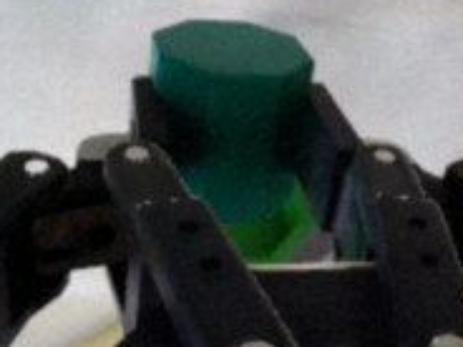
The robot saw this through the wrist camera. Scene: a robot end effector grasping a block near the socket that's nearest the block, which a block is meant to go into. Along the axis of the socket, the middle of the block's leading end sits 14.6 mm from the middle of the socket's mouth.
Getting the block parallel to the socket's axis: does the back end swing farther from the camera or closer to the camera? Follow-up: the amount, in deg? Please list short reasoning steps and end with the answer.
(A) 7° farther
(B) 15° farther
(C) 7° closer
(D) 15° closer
If it were straight, the block would be seen about 43° from end-on
It's seen about 58° from end-on
Its back end leans 58 - 43 = 15° farther from the camera, so its leading end points closer to the camera
Answer: D

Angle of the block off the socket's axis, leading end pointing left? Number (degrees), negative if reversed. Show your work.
Leading end at (216, 184)
30 mm back along its center line: (228, 81)
If it were straight, that would be at (223, 98)
The difference has a component of 3.6 px right
At about 4.13 px/mm, that's 3.6 / 4.13 = 0.9 mm
Its back end leans asin(0.9 / 30) = 2° that way, so its leading end points left
Answer: 2

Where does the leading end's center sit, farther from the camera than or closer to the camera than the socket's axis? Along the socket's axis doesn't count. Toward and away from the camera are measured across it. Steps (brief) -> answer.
Leading end at (216, 184), socket at (227, 204)
Gap along the axis ≈ 14.6 mm
Pushed straight in, it lands at (213, 219)
Its miss has a component of 16.3 px closer to the camera
Scale that way ≈ 2.66 px/mm
Offset = 16.3 / 2.66 = 6.1 mm
Answer: closer
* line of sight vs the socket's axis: 41°
